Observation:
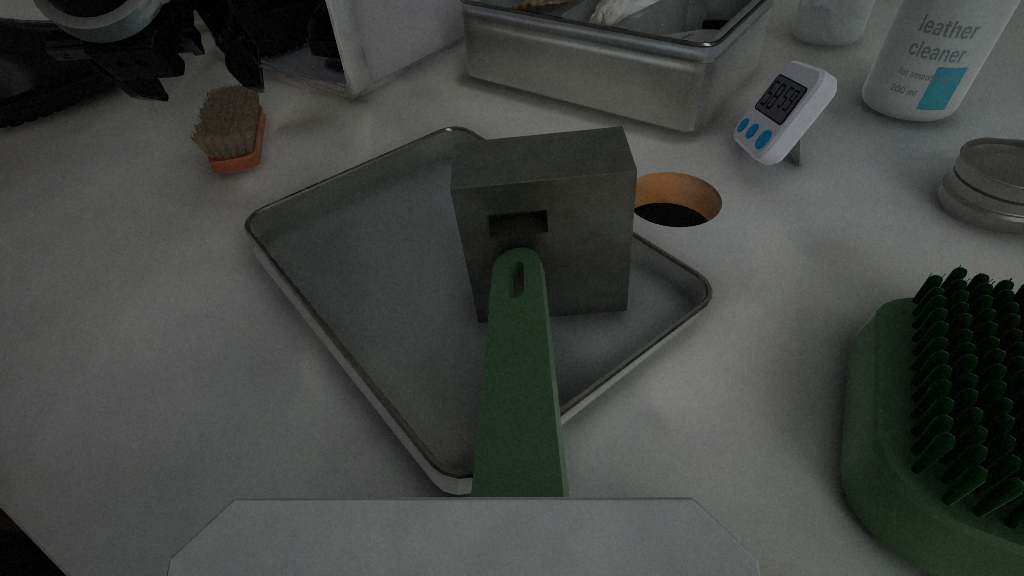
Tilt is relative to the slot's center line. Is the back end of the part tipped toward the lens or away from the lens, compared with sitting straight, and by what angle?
Away from the lens, 5°
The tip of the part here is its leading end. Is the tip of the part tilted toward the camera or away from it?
toward
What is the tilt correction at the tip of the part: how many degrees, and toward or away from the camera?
5° away from the camera
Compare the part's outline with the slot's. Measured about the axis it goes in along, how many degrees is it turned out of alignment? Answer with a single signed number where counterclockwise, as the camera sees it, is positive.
+11 degrees
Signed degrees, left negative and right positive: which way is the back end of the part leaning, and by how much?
-2°
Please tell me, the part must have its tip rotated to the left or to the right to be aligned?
To the left.
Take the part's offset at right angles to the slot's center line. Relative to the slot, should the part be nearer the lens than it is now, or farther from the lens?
Nearer
